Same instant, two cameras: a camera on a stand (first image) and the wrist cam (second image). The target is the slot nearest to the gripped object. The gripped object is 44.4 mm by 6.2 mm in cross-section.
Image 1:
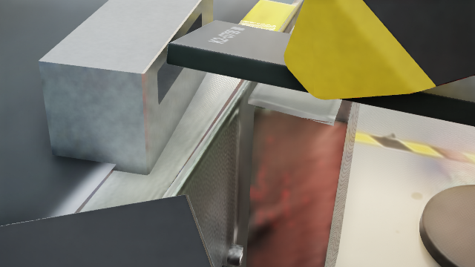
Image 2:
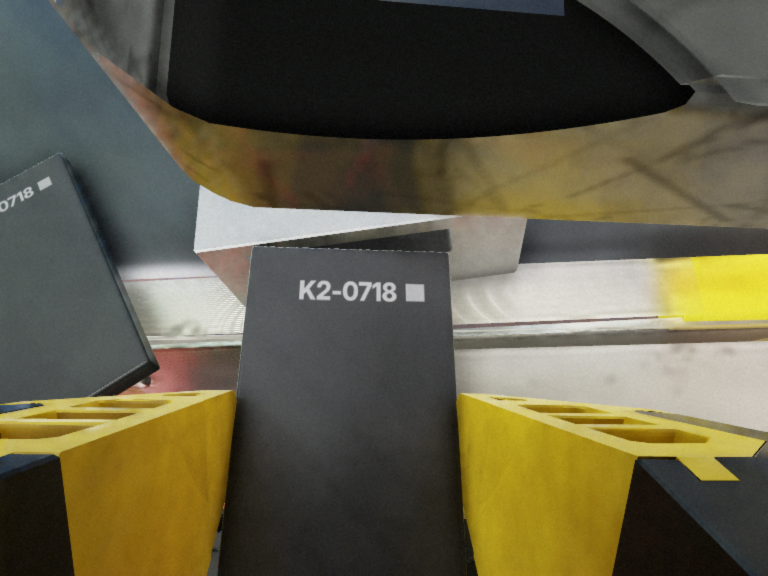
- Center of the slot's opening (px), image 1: (182, 54)
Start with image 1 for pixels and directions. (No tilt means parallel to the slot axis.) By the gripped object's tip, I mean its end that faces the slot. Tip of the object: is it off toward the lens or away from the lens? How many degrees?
Away from the lens, 3°
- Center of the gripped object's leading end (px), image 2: (351, 254)
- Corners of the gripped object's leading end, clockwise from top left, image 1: (167, 42), (214, 19), (212, 37), (165, 64)
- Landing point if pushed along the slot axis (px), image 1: (182, 38)
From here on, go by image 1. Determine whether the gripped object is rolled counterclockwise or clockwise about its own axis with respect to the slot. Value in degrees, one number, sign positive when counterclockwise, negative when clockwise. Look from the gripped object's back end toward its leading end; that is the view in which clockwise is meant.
-12
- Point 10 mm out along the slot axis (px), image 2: (353, 290)
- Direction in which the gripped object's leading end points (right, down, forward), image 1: [-0.96, -0.21, 0.20]
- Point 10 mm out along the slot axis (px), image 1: (213, 58)
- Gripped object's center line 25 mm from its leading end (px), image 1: (270, 54)
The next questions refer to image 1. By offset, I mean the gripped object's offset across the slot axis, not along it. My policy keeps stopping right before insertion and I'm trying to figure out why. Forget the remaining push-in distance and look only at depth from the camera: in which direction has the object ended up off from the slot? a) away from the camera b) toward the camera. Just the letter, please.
b
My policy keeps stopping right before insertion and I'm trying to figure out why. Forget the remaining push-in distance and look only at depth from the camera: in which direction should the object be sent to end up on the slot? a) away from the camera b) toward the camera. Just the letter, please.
a
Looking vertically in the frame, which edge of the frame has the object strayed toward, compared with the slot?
The top edge
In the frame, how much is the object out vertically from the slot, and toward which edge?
4.9 mm, toward the top edge
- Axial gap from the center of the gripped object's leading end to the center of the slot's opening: 3.1 mm
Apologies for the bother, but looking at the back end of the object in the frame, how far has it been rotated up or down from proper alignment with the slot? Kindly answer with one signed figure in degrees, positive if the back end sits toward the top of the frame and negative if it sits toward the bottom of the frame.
-4°
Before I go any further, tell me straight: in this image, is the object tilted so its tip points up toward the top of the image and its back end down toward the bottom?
Yes
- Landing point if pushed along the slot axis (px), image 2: (350, 242)
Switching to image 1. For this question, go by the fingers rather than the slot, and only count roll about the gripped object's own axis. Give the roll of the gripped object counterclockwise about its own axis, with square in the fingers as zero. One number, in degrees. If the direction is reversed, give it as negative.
1
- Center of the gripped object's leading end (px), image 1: (192, 39)
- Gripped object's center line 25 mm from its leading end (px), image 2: (348, 359)
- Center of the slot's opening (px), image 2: (350, 253)
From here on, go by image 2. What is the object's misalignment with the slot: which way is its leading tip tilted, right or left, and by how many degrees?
Right, 4 degrees
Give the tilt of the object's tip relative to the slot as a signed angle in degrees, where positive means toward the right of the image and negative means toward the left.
+4°
